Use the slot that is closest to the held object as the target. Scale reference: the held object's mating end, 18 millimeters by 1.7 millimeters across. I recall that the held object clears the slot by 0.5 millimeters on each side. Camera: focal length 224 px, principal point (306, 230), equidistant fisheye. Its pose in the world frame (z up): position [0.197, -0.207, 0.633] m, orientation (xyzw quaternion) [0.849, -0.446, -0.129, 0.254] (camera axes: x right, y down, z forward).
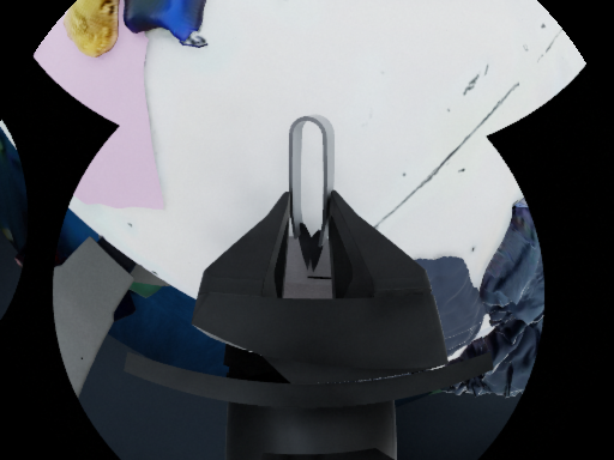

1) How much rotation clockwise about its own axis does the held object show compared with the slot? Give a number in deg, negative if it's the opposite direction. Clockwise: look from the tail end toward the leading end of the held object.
27

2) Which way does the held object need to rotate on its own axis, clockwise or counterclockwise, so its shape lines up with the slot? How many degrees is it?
27° counterclockwise

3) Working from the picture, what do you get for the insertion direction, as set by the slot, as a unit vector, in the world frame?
[-0.83, -0.56, 0.00]

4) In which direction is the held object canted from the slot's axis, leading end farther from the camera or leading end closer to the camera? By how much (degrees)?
3° farther

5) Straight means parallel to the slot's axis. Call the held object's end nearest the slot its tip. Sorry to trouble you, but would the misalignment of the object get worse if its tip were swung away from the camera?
Yes

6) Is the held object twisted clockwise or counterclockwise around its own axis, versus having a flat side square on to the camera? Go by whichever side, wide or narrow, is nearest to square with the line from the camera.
Clockwise

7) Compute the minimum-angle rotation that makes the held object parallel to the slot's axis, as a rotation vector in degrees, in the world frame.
[-2, 3, 0]

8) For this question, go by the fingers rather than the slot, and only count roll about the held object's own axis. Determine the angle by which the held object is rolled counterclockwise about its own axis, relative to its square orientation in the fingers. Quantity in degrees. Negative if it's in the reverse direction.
-33

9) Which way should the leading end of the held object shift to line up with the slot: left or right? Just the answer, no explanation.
Right

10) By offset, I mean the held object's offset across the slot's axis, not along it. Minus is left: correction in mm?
7.3 mm

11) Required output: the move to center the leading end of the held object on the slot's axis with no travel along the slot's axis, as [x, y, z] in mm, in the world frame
[4.1, -6.1, 0.1]

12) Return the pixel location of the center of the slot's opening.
(320, 277)

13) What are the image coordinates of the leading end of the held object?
(310, 272)

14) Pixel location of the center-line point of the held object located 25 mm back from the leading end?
(310, 245)

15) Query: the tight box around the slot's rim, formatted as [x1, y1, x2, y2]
[307, 276, 332, 279]

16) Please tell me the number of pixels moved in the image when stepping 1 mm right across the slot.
1.3

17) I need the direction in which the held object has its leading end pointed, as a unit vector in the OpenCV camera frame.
[0.00, 0.80, 0.59]

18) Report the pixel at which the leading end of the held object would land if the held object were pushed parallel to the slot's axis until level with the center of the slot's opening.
(310, 277)
